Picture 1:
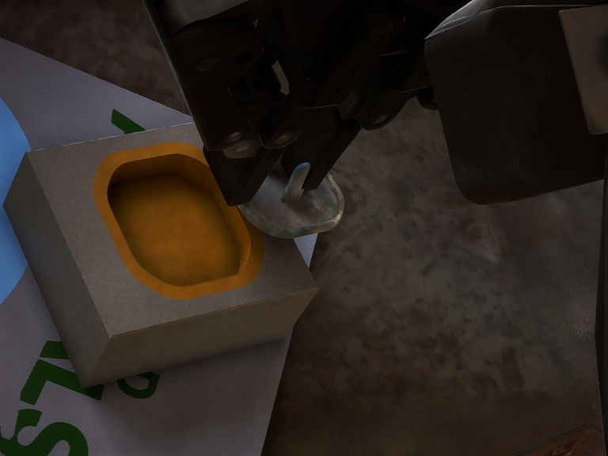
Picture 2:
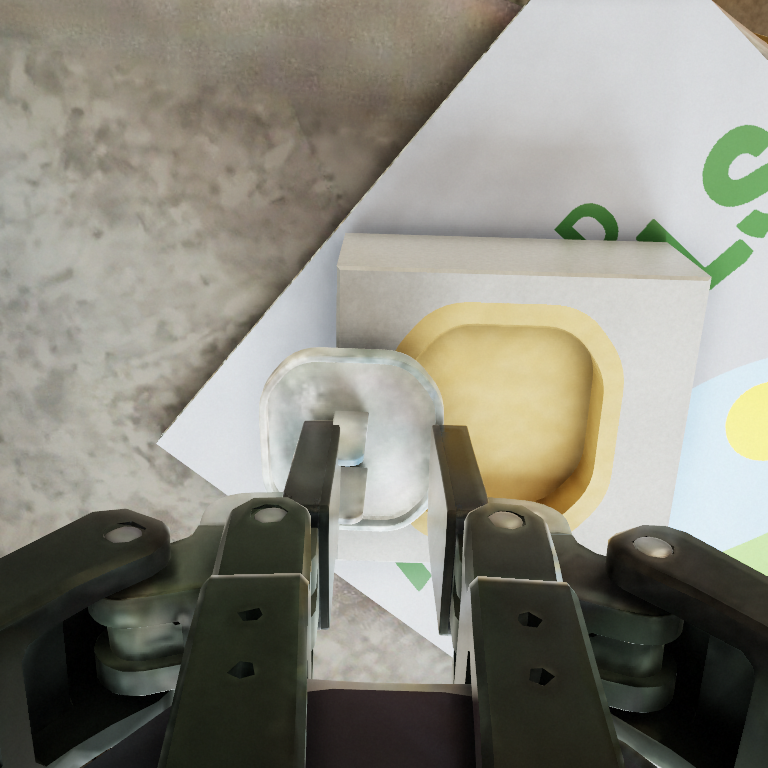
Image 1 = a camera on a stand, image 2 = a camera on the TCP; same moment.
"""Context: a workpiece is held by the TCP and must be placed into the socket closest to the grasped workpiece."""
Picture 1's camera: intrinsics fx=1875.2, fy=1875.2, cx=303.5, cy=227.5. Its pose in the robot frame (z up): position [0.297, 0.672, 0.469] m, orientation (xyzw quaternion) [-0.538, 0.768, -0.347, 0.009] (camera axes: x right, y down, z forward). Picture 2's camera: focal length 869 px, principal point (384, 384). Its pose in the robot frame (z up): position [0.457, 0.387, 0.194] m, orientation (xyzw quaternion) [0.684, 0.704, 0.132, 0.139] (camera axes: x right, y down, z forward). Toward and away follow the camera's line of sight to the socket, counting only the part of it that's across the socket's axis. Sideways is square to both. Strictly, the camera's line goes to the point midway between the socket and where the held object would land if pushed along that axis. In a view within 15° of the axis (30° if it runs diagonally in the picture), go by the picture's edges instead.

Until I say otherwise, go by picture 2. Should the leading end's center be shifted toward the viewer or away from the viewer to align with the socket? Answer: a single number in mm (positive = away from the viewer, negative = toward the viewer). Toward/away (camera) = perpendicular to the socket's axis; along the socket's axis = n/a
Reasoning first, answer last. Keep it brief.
Picture 2: leading end at (351, 438), socket at (500, 430)
Picture 1: leading end at (278, 187), socket at (179, 218)
Let g be the gap along the axis, d the offset away from picture 2's camera, and s the offset to the right in picture 2
s ≈ -29.2 mm
In picture 2 it looks -5.2 mm out along the axis: 0.44 g + 0.88 d + 0.17 s = -5.2
In picture 1 it looks 22.7 mm out along the axis: 0.63 g + 0.45 d - 0.64 s = 22.7
Solving: g = 10.2 mm, d = -5.4 mm
So: 5.4
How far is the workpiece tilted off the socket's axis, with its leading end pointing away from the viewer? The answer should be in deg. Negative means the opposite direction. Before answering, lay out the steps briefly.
Leading end at (351, 438)
10 mm back along its center line: (348, 469)
If it were straight, that would be at (349, 462)
The difference has a component of 6.8 px away from the viewer
At about 4.98 px/mm, that's 6.8 / 4.98 = 1.4 mm
Its back end leans asin(1.4 / 10) = 8° that way, so its leading end points toward the viewer
So: -8
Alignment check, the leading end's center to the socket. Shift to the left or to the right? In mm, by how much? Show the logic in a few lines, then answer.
Leading end at (351, 438), socket at (500, 430)
Gap along the axis ≈ 10.6 mm
Pushed straight in, it lands at (354, 415)
Its miss has a component of 144.8 px to the left
Scale that way ≈ 4.96 px/mm
Offset = 144.8 / 4.96 = 29.2 mm
So: 29.2 mm right
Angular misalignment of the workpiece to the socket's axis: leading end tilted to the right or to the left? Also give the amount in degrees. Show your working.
Leading end at (351, 438)
10 mm back along its center line: (348, 469)
If it were straight, that would be at (349, 462)
The difference has a component of 1.7 px to the left
At about 5.55 px/mm, that's 1.7 / 5.55 = 0.3 mm
Its back end leans asin(0.3 / 10) = 2° that way, so its leading end points to the right
So: 2° right
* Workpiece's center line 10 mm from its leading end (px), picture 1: (288, 165)
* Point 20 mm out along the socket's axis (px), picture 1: (200, 180)
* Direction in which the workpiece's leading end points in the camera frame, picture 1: [-0.31, 0.66, 0.69]
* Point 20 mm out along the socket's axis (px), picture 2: (513, 477)
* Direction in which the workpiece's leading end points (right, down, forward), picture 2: [0.03, -0.50, 0.87]
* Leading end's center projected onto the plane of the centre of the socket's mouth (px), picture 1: (266, 207)
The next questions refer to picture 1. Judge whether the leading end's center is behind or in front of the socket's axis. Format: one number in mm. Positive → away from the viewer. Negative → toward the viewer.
21.2
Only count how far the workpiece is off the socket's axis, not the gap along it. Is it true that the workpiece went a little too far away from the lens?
Yes
